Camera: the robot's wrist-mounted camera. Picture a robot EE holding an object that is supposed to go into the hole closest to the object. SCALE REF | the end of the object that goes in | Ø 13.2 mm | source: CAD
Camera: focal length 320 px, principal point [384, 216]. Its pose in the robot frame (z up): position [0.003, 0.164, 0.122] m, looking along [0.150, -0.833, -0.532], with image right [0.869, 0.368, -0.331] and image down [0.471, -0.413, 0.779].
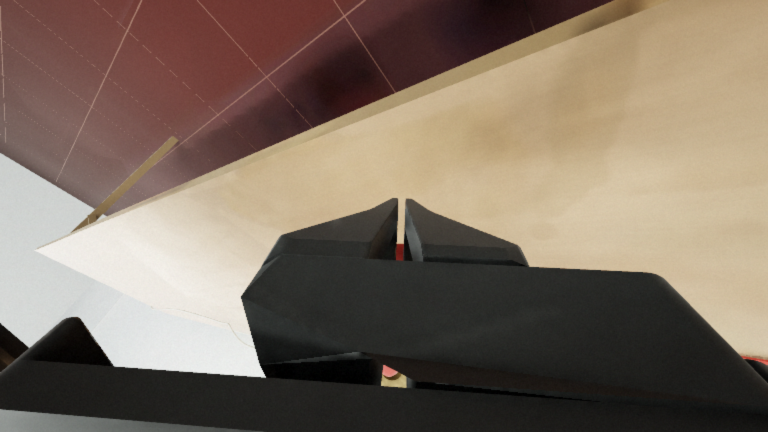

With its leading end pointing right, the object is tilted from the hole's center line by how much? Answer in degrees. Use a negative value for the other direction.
-1

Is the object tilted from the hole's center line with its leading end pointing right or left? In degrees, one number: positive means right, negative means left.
-1

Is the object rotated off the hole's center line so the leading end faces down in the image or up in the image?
down

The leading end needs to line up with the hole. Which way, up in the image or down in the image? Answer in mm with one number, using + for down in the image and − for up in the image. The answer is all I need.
-4.5

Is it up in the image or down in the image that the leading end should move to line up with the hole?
up

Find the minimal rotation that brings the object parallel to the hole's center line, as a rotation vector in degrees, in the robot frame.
[16, 6, -4]

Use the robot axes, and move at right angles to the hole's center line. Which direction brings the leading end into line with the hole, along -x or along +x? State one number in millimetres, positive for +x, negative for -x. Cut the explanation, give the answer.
1.3

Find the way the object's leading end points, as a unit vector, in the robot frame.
[0.42, -0.86, 0.29]

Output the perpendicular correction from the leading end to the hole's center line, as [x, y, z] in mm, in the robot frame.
[1.3, 0.5, -5.2]
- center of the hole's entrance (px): [391, 367]
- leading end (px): [389, 367]
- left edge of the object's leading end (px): [379, 367]
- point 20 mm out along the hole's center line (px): [393, 362]
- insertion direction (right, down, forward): [-0.02, 0.56, 0.83]
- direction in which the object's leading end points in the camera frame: [-0.04, 0.78, 0.62]
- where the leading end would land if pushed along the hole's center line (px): [387, 374]
